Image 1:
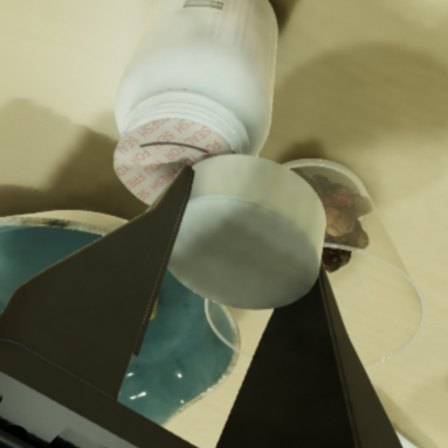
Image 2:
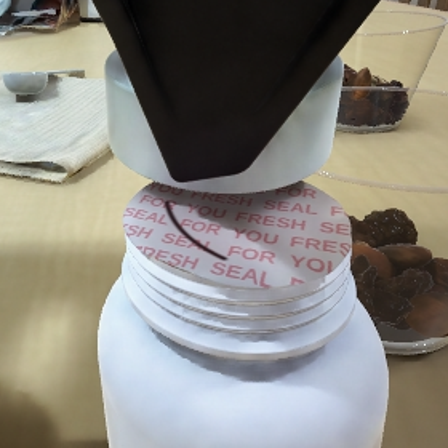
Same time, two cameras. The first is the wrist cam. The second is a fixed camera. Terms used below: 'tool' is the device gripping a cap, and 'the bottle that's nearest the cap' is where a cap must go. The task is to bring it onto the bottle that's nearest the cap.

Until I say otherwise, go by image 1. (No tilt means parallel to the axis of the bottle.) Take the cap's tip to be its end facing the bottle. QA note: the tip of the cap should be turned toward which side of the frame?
Left
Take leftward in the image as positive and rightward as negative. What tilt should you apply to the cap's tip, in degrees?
6.9°
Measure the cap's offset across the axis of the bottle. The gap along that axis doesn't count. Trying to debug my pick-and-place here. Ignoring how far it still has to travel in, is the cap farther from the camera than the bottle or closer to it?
Farther
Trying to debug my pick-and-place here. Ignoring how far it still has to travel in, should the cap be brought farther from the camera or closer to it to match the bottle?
Closer
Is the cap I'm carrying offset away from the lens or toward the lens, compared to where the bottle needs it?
It's offset away from the lens.
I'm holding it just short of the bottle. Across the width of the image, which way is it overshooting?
To the right.
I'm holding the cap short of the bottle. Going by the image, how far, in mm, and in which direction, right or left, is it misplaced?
22 mm, right
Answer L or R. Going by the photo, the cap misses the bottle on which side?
R
